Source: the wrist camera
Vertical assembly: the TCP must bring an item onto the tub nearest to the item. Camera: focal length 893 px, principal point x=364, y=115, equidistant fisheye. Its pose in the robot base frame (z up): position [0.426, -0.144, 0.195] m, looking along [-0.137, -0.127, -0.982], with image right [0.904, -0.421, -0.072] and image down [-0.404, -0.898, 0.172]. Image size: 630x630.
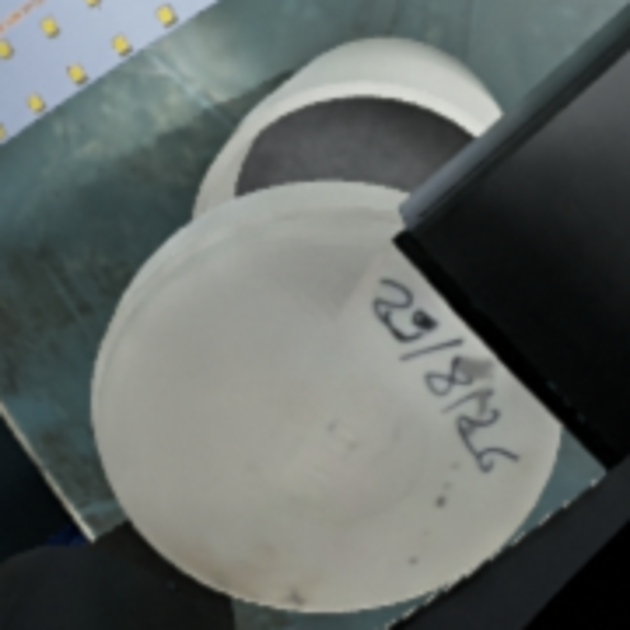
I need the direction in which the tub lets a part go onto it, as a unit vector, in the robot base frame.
[0.00, 0.00, -1.00]
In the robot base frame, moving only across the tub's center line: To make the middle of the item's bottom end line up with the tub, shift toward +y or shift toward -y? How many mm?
12.0 mm +y
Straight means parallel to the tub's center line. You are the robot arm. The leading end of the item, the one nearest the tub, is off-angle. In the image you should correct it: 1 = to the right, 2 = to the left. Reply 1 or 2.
1
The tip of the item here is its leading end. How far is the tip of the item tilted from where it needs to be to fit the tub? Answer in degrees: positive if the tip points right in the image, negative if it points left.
-9°
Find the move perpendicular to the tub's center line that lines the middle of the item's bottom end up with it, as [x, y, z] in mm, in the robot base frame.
[10.5, 12.0, 0.0]
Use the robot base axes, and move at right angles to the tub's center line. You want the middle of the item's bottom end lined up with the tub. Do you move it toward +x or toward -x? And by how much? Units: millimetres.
10.5 mm +x
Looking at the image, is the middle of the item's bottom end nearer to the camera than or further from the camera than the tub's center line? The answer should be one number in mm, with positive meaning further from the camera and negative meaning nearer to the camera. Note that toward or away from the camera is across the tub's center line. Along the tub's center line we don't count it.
15.9
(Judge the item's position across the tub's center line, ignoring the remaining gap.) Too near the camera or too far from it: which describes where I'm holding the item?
Too far from it.
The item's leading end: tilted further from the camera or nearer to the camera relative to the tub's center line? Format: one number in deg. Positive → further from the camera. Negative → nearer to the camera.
-2
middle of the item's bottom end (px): x=327, y=388
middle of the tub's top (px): x=365, y=261
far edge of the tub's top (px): x=329, y=414
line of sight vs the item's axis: 31°
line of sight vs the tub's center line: 20°
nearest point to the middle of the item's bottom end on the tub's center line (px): x=358, y=289
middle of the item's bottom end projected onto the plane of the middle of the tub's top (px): x=335, y=354
